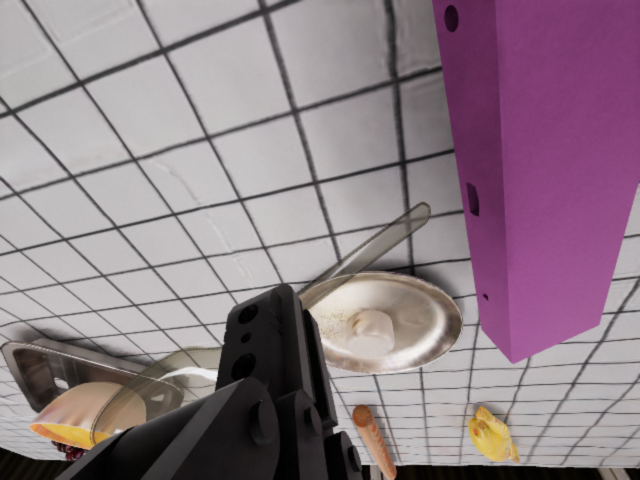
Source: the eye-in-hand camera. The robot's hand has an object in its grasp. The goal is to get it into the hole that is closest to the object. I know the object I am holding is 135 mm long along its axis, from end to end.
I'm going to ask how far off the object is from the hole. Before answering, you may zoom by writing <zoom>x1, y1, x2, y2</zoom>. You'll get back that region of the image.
<zoom>310, 100, 510, 300</zoom>
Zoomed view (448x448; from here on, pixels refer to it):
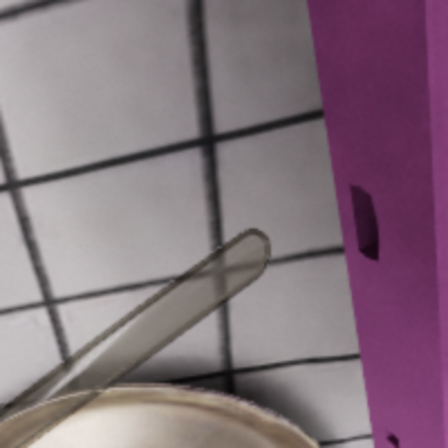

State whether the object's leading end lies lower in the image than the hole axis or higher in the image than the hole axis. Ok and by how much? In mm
higher, 5 mm

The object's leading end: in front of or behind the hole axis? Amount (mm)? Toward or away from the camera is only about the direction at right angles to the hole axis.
0 mm

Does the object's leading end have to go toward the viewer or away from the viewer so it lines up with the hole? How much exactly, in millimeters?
0 mm

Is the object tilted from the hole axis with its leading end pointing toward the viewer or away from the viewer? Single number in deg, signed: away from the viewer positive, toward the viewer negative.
11

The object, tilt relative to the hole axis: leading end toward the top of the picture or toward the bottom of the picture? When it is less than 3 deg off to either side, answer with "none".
up

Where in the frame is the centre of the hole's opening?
(366, 225)

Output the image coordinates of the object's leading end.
(269, 241)

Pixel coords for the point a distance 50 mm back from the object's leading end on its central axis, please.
(33, 412)

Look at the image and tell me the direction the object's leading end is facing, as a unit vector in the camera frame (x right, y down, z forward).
[0.81, -0.56, 0.14]

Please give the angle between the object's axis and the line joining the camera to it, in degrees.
60 deg

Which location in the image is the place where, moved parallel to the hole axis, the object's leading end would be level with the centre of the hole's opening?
(351, 200)

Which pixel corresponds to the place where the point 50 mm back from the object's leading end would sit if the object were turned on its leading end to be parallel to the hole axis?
(10, 371)
